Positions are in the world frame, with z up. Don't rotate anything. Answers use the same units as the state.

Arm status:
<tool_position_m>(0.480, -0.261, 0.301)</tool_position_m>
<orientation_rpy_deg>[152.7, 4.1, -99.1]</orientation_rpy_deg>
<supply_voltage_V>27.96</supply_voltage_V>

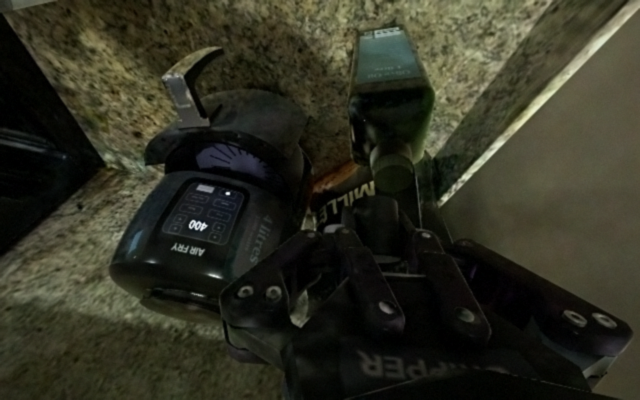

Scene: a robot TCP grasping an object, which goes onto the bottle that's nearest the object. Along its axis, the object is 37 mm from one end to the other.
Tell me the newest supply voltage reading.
27.96 V

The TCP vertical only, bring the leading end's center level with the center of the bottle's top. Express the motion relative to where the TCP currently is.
(0.000, 0.000, -0.021)
